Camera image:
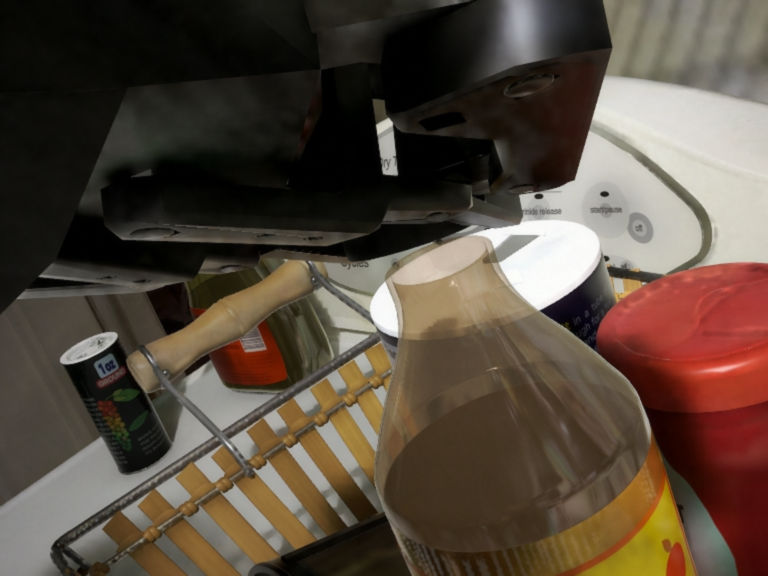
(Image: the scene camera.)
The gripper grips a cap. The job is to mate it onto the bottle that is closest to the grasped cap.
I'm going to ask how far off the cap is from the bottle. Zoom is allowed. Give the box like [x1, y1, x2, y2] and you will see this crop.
[270, 130, 530, 390]
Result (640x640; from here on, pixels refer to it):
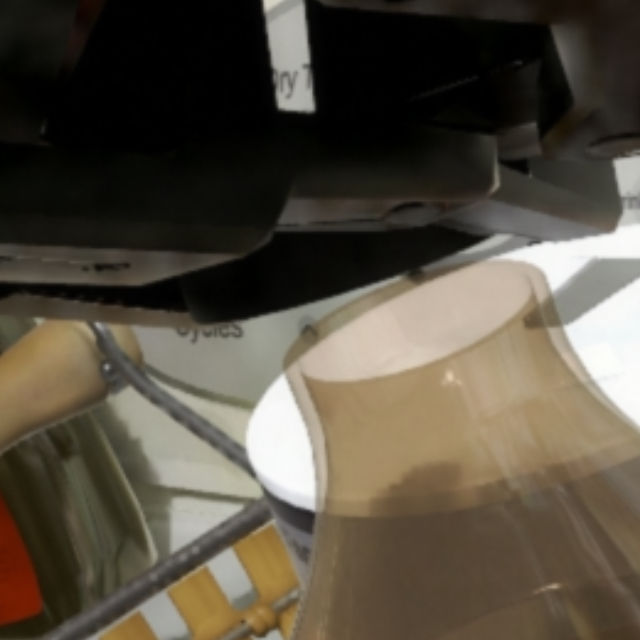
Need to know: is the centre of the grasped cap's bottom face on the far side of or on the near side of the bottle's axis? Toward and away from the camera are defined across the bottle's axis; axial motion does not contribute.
near side
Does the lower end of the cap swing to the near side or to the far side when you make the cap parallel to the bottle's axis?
far side
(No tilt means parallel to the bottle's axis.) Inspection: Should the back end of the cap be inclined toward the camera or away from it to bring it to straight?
The back end should be inclined 12° toward the camera.
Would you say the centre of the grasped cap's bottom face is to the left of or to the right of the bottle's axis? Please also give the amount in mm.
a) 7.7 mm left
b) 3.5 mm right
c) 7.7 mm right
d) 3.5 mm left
d
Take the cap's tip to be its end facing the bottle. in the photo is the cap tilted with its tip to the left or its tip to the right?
left
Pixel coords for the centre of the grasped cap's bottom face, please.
(354, 270)
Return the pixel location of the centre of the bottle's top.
(412, 320)
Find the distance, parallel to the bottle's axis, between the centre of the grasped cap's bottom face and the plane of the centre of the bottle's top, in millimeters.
10.0 mm
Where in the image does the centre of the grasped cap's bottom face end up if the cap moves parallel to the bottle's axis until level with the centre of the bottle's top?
(389, 370)
